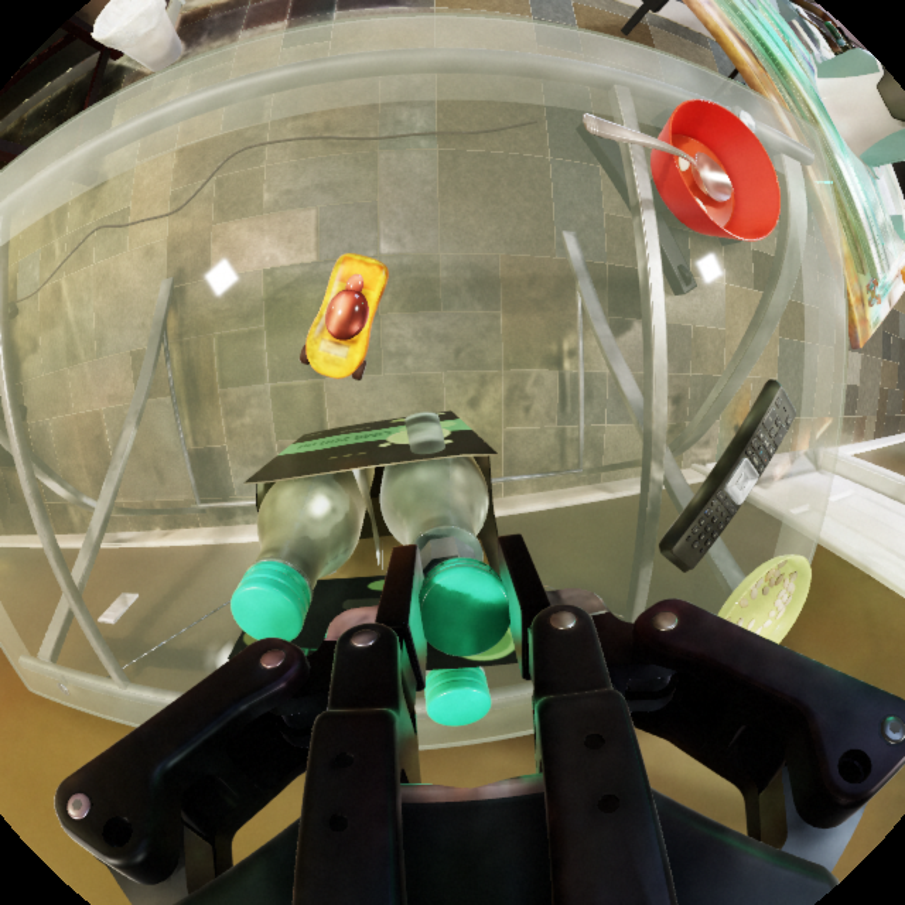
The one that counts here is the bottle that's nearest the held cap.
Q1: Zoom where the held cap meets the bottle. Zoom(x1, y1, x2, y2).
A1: zoom(390, 500, 550, 660)
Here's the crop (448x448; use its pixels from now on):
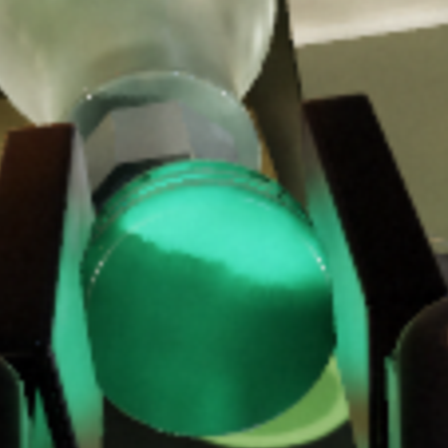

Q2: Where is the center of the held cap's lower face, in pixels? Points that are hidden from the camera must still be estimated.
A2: (201,274)

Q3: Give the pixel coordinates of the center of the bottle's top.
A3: (166,230)

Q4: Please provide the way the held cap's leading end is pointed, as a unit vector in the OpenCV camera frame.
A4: [-0.01, 0.09, 1.00]

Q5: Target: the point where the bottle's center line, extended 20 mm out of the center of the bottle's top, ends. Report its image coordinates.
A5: (188,347)

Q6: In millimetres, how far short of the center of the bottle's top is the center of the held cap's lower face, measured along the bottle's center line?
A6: 6 mm

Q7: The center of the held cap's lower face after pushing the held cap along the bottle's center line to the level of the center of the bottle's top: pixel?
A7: (194,242)

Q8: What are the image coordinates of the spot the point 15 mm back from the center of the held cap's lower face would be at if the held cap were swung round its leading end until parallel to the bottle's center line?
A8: (222,366)

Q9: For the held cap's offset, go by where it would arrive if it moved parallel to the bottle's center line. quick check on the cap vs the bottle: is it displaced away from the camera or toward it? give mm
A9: away from the camera, 2 mm

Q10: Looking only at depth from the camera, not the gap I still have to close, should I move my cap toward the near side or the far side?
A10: Toward the near side.

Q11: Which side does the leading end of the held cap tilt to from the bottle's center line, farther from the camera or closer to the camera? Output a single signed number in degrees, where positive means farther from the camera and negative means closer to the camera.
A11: 21

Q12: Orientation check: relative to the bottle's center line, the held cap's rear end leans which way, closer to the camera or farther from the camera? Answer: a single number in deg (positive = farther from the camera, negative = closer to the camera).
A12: -21

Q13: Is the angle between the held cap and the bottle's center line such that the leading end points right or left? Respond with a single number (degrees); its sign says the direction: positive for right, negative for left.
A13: 2
